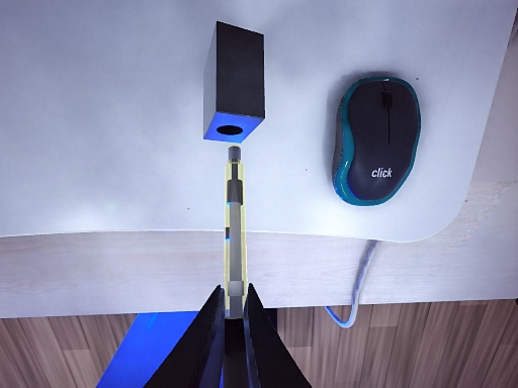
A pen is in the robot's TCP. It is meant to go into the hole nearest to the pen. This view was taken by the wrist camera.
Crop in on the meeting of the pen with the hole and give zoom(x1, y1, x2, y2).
zoom(150, 100, 270, 220)
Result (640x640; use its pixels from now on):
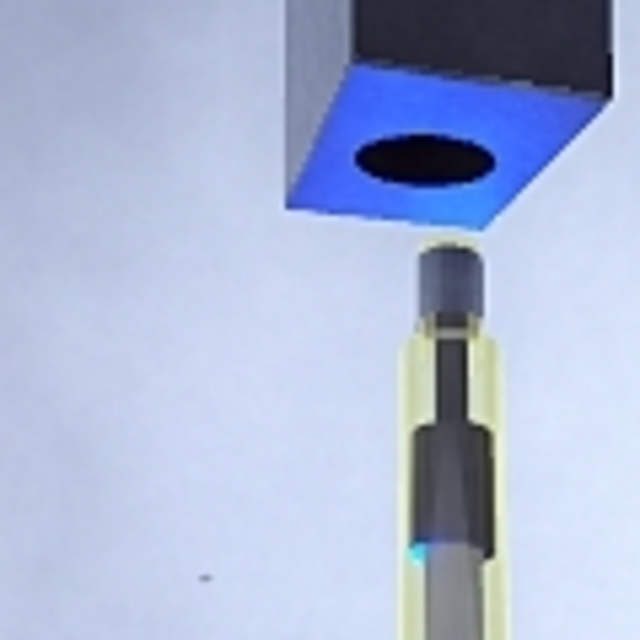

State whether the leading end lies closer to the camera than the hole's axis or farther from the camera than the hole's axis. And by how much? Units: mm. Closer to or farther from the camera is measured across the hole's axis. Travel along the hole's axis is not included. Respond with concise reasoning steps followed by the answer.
Leading end at (450, 249), hole at (425, 162)
Gap along the axis ≈ 8.4 mm
Pushed straight in, it lands at (449, 166)
Its miss has a component of 3.2 px farther from the camera
Scale that way ≈ 3.78 px/mm
Offset = 3.2 / 3.78 = 0.8 mm
Final answer: farther, 0.8 mm

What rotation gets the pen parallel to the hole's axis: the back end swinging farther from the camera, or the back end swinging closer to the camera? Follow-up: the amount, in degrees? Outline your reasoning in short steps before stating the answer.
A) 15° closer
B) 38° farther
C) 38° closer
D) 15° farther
If it were straight, the pen would be seen about 73° from end-on
It's seen about 58° from end-on
Its back end leans 73 - 58 = 15° closer to the camera, so its leading end points farther from the camera
Final answer: D
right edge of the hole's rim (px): (496, 164)
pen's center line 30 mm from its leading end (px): (453, 543)
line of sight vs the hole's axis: 69°
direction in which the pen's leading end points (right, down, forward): [-0.05, -0.93, 0.36]
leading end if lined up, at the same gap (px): (425, 246)
